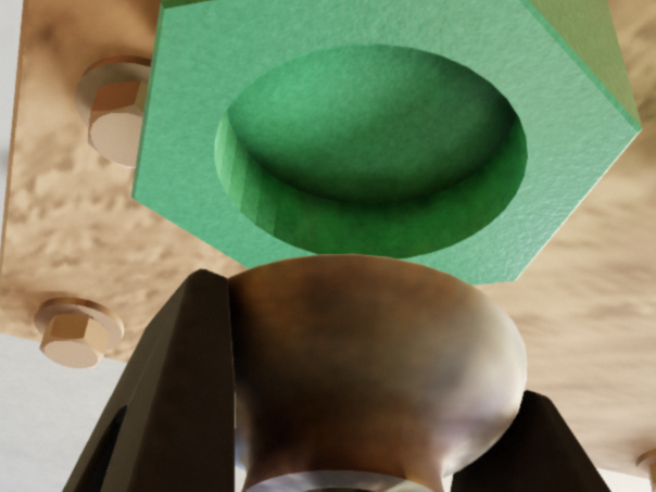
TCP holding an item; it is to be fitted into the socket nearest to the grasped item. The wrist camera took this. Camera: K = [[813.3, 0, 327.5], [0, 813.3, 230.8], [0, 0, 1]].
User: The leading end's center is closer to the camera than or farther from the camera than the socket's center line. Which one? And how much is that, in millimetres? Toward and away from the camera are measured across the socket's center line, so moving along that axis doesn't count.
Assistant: farther, 1.8 mm

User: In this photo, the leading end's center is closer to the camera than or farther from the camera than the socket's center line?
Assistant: farther

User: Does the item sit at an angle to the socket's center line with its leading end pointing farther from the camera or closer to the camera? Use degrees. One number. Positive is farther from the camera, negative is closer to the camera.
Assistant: 1

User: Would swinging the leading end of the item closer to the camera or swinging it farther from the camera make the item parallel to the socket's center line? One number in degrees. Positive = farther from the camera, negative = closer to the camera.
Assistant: -1

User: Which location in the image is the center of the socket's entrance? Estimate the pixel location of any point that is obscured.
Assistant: x=369, y=168

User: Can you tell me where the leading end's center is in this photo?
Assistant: x=347, y=352

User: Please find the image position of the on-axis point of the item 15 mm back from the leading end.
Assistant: x=344, y=467

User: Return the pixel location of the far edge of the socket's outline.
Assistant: x=365, y=260

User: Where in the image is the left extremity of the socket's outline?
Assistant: x=215, y=164

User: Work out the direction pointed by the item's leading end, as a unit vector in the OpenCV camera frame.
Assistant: [0.04, -0.76, 0.64]

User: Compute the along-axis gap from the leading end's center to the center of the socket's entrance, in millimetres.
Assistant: 29.5 mm

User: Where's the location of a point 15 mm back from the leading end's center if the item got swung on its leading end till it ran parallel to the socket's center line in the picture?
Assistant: x=342, y=469

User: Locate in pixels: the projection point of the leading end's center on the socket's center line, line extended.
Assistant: x=365, y=345

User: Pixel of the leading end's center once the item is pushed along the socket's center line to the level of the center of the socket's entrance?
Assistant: x=353, y=176
